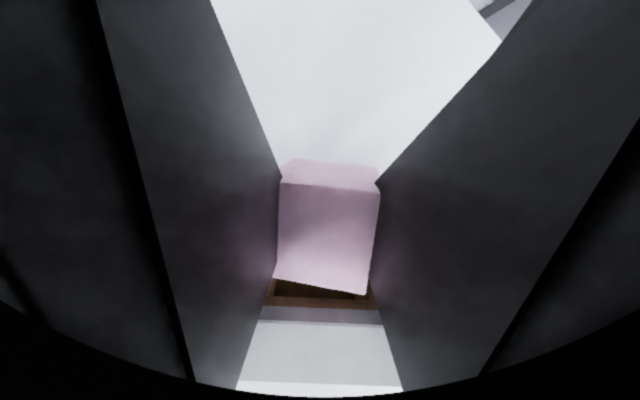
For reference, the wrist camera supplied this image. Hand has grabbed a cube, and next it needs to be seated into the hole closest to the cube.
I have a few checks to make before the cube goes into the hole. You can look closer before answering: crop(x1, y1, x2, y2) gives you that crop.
crop(170, 90, 420, 340)
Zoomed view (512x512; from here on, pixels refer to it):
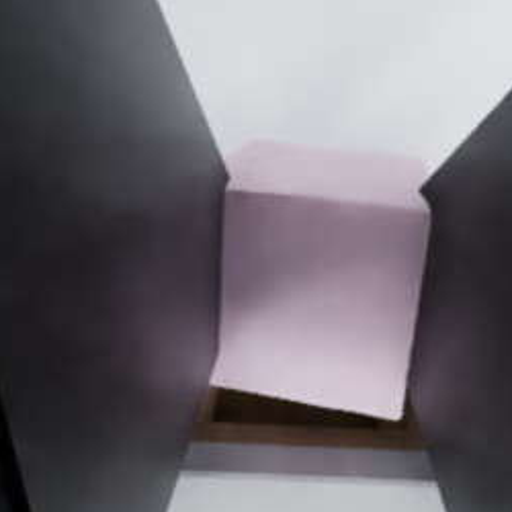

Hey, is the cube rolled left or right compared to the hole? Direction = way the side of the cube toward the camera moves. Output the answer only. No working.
Left

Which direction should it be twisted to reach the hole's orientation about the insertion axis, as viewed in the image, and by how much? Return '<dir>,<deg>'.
counterclockwise,11

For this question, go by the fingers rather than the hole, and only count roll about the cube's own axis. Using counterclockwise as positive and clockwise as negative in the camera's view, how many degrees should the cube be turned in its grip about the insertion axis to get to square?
+11°

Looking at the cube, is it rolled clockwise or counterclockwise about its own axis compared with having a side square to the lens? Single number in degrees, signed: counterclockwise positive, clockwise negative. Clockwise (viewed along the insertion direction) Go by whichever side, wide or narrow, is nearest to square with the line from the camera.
-8

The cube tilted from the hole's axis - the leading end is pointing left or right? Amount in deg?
1° left
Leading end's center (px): [310, 343]
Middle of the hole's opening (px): [301, 357]
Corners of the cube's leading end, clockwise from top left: [246, 288], [404, 313], [402, 424], [185, 383]
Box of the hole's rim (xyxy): [186, 303, 411, 431]
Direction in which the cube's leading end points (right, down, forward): [-0.07, 0.93, 0.36]
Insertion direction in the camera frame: [-0.06, 0.92, 0.39]
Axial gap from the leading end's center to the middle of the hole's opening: 4 mm
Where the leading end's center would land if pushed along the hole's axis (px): [308, 359]
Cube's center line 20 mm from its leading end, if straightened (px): [316, 248]
